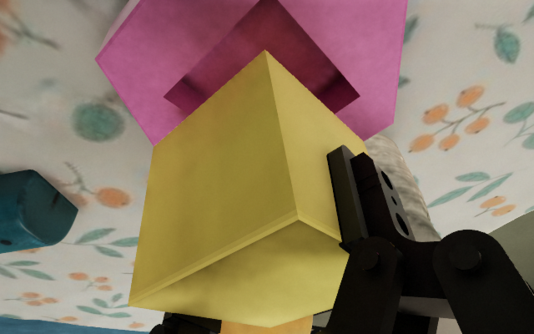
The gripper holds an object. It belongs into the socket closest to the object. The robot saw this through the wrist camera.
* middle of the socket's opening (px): (265, 96)
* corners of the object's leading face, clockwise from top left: (153, 147), (266, 48), (363, 142), (259, 201)
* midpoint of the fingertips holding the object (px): (268, 207)
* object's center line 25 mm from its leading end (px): (267, 188)
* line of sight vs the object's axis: 48°
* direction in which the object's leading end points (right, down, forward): [-0.10, -0.78, 0.62]
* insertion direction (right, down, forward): [-0.10, -0.74, 0.66]
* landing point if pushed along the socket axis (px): (257, 110)
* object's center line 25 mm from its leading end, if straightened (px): (267, 185)

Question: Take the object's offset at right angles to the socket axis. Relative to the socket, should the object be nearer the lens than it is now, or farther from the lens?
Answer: Nearer

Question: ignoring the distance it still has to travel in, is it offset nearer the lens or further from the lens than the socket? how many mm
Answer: further from the lens, 8 mm

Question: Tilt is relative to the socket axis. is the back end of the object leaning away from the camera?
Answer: yes

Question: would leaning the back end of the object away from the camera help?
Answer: no

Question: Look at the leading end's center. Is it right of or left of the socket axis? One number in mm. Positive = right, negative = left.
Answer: -5
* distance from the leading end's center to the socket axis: 9 mm
